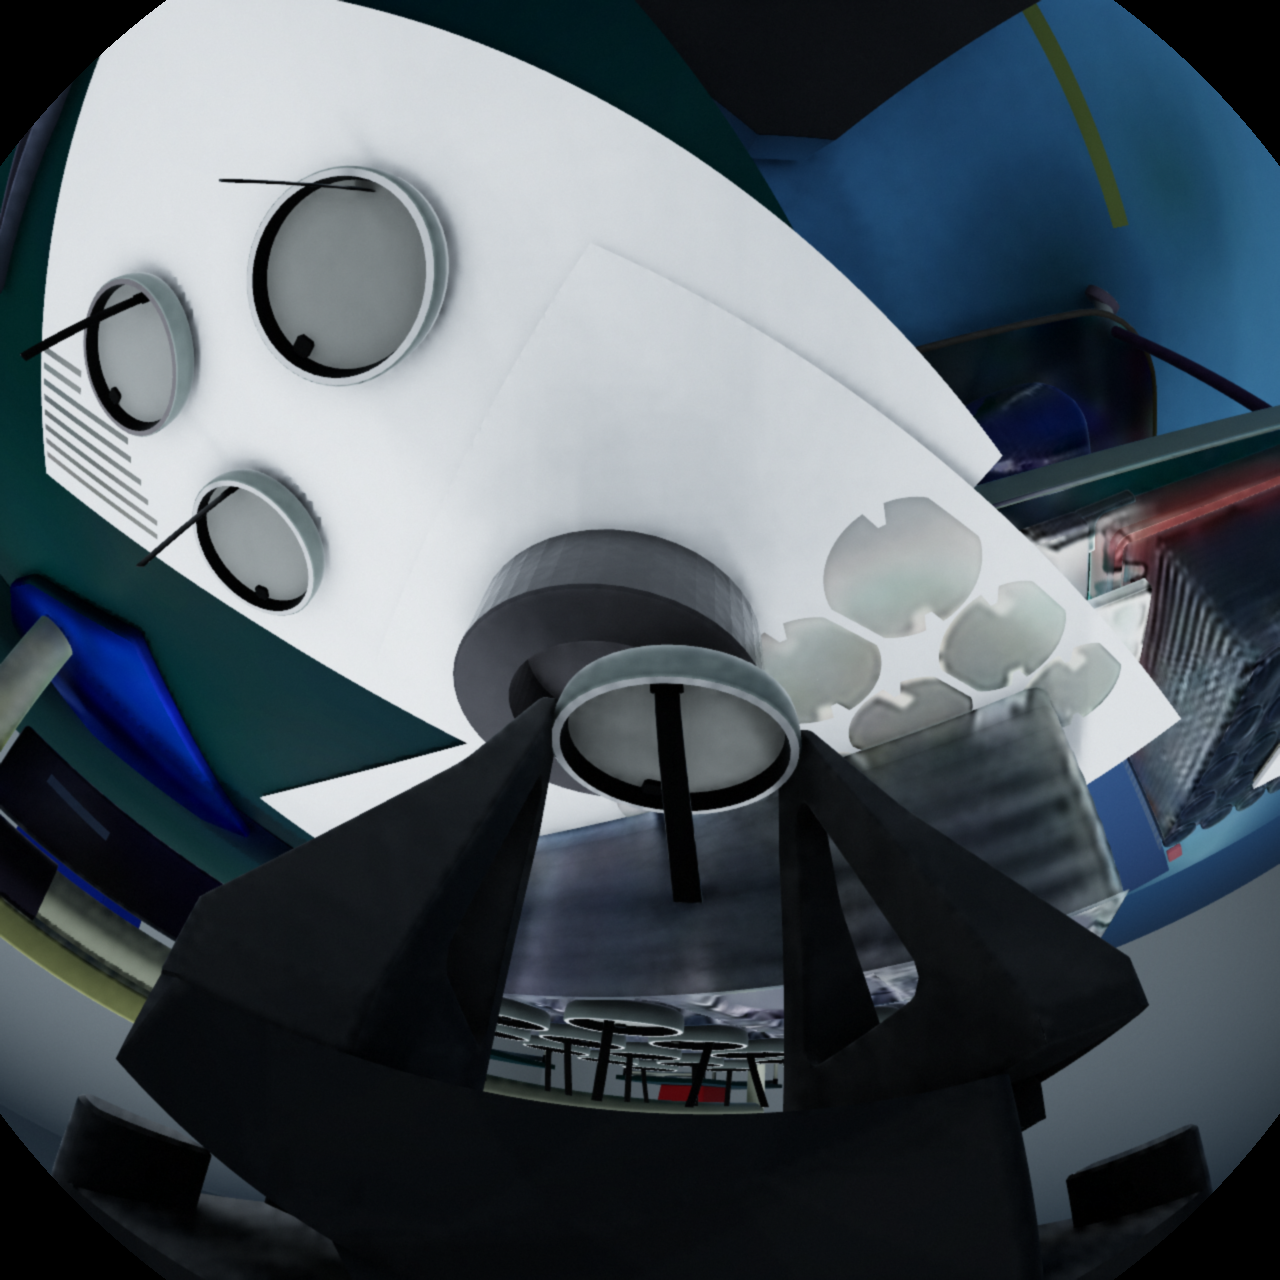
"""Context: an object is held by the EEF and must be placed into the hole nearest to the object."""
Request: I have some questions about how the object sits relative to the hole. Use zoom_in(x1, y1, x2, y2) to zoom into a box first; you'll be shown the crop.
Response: zoom_in(340, 380, 1020, 1060)
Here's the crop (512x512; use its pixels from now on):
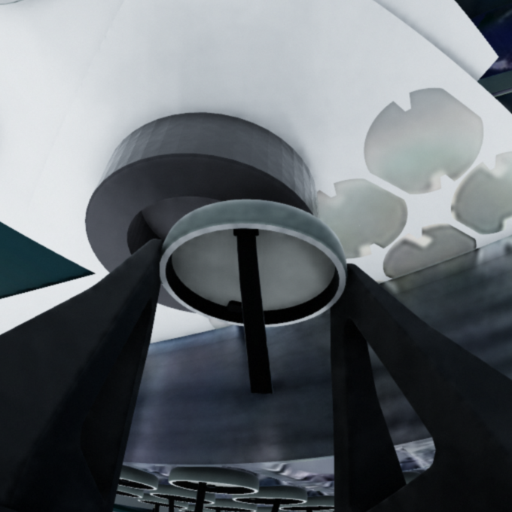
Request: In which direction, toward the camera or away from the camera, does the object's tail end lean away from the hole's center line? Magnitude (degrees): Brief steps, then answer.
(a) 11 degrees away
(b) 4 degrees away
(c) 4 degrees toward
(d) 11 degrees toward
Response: If it were straight, the object would be seen about 50° from end-on
It's seen about 54° from end-on
Its tail end leans 54 - 50 = 4° away from the camera, so its leading end points toward the camera
Final answer: b
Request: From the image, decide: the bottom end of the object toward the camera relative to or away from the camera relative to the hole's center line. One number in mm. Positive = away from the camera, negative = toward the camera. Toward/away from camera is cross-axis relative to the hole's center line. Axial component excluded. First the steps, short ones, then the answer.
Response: Leading end at (253, 256), hole at (200, 252)
Gap along the axis ≈ 17.3 mm
Pushed straight in, it lands at (256, 211)
Its miss has a component of 48.1 px toward the camera
Scale that way ≈ 2.16 px/mm
Offset = 48.1 / 2.16 = 22.3 mm
Final answer: -22.3
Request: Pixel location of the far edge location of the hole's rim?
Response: (197, 294)
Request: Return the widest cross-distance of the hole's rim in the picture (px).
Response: 150
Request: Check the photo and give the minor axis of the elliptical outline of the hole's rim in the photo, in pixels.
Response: 96
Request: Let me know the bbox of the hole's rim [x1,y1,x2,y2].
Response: [127, 196, 275, 294]
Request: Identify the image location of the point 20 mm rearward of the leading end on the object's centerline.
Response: (248, 323)
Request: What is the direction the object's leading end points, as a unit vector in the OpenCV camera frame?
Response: [0.11, -0.71, 0.70]
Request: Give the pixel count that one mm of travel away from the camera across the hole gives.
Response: 1.9
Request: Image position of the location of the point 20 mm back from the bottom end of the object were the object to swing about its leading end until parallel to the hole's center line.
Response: (249, 321)
